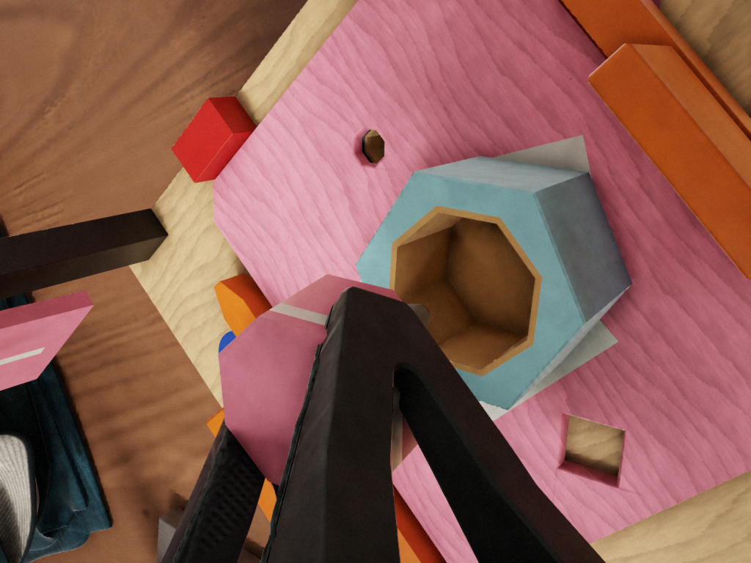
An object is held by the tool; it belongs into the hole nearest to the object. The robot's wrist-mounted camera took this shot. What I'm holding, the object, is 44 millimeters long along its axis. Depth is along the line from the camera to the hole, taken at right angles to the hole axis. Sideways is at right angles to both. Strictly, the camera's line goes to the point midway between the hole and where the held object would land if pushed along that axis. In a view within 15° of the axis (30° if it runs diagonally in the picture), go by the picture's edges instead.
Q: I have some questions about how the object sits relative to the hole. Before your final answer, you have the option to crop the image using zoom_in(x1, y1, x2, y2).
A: zoom_in(110, 140, 530, 560)
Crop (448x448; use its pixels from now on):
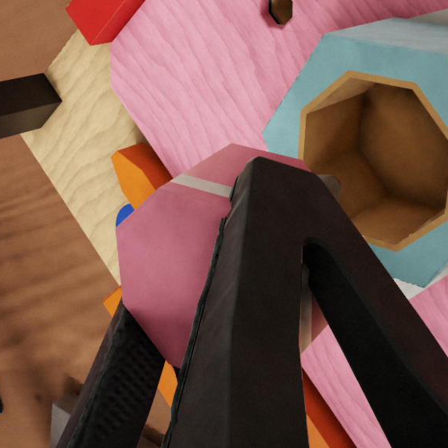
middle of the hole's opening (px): [372, 162]
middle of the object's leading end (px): [332, 184]
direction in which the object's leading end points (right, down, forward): [0.51, -0.35, 0.78]
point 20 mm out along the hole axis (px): [323, 188]
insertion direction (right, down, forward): [0.54, -0.23, 0.81]
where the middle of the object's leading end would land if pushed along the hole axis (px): [367, 165]
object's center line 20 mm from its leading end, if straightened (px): [274, 215]
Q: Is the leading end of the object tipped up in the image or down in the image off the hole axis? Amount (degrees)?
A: up, 7°
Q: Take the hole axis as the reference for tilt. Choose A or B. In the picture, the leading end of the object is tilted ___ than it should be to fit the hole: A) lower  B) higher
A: B
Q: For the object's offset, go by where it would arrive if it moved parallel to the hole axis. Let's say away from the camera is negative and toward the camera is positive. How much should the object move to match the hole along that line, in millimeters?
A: +2 mm
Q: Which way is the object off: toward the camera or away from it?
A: Away from the camera, 2 mm.
